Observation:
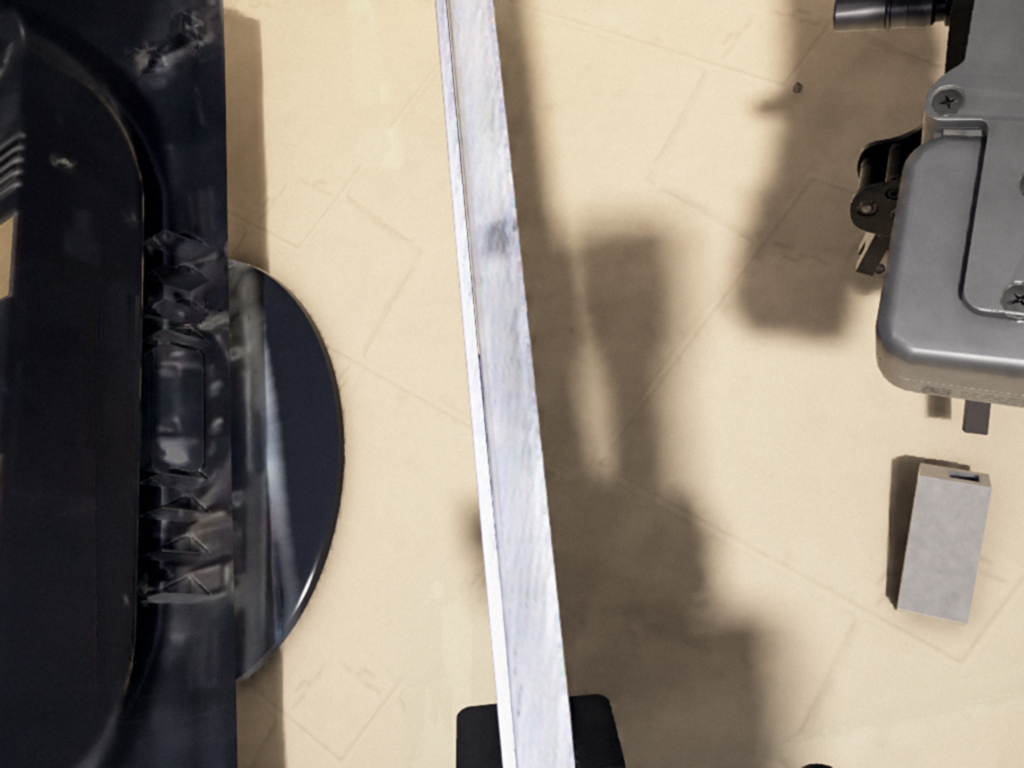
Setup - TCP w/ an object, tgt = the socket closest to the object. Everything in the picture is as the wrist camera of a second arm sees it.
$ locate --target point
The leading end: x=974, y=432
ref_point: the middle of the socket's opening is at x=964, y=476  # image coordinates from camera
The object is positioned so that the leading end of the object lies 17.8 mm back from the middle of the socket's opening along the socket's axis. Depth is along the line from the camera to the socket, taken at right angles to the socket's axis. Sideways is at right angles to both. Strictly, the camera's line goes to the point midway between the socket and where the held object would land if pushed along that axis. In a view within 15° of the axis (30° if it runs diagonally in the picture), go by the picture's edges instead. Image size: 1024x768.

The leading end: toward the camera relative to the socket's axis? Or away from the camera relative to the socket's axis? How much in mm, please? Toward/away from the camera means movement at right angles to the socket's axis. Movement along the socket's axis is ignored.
5.7 mm toward
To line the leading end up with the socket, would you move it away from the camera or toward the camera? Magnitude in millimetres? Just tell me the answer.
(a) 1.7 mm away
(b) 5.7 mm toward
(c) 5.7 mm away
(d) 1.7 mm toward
c
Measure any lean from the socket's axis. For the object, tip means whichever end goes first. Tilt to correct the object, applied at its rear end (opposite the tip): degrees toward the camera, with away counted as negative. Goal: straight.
6°
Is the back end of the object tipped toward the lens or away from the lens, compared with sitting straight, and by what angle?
Away from the lens, 6°
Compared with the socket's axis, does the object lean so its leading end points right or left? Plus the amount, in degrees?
3° right
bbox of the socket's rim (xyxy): [949, 470, 979, 482]
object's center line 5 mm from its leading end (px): x=976, y=419
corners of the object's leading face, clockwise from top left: x=961, y=430, x=985, y=432, x=987, y=435, x=963, y=432
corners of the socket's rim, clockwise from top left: x=949, y=470, x=978, y=475, x=979, y=482, x=949, y=477
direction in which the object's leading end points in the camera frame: [-0.08, 0.99, 0.08]
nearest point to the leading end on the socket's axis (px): x=972, y=429
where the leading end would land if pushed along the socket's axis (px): x=966, y=480
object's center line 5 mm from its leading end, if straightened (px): x=976, y=419
